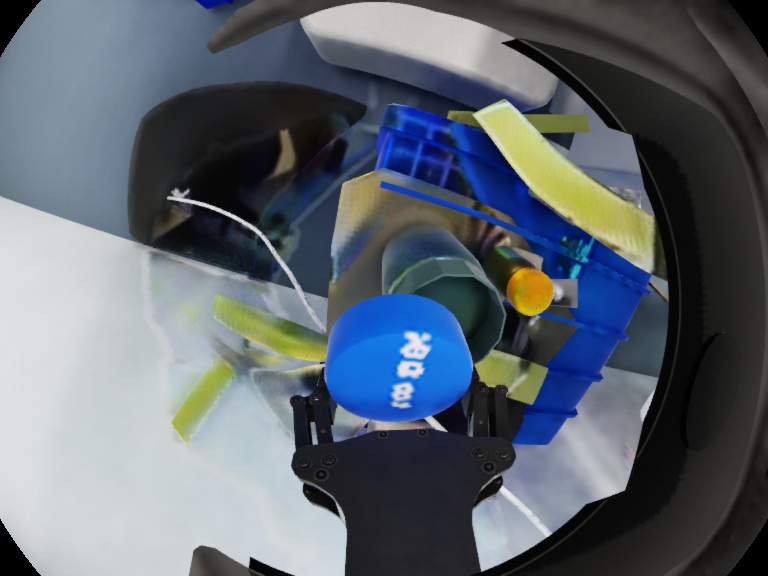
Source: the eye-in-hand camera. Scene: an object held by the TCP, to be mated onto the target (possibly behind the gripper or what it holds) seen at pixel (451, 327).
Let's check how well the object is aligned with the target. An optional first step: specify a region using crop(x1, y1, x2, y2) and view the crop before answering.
crop(140, 160, 470, 490)
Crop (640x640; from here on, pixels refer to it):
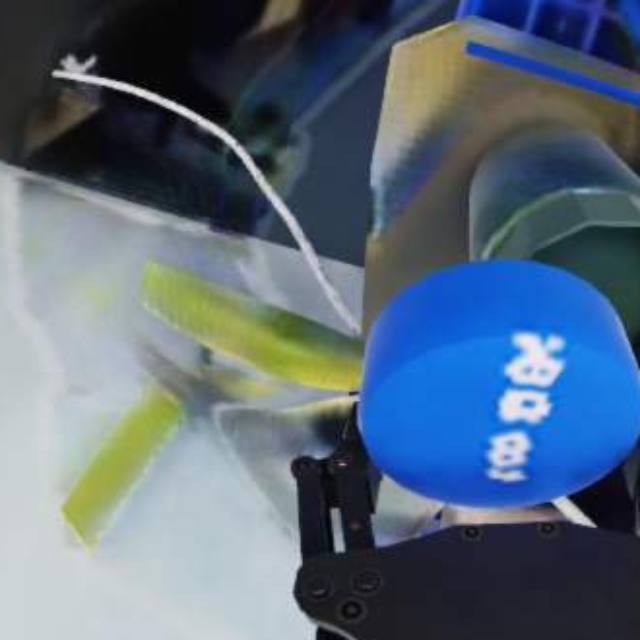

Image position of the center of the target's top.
(604, 325)

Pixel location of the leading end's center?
(496, 363)

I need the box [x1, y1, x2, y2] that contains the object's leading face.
[366, 258, 623, 441]

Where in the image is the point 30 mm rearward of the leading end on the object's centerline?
(503, 448)

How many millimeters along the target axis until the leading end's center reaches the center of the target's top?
9 mm

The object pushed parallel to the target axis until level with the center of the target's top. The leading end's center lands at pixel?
(495, 346)

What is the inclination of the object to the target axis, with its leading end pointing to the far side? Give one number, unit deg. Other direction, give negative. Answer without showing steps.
-11
